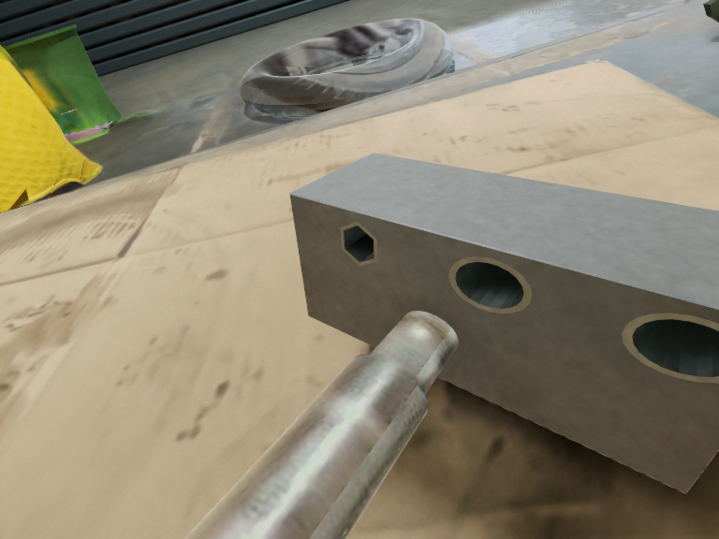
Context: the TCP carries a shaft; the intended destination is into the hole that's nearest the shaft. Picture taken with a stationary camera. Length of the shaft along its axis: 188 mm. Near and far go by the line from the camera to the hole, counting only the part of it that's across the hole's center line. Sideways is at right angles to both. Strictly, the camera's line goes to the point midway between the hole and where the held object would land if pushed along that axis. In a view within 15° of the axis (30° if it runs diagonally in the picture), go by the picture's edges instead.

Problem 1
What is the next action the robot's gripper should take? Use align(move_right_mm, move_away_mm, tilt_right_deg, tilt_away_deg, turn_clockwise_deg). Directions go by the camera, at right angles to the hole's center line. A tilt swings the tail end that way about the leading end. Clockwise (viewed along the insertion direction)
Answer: align(3.7, 2.7, -1, 0, 0)
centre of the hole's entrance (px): [487, 285]
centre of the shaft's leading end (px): [430, 330]
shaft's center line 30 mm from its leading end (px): [339, 445]
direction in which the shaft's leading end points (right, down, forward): [0.58, -0.48, 0.66]
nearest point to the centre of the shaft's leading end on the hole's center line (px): [439, 348]
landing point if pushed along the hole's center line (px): [481, 269]
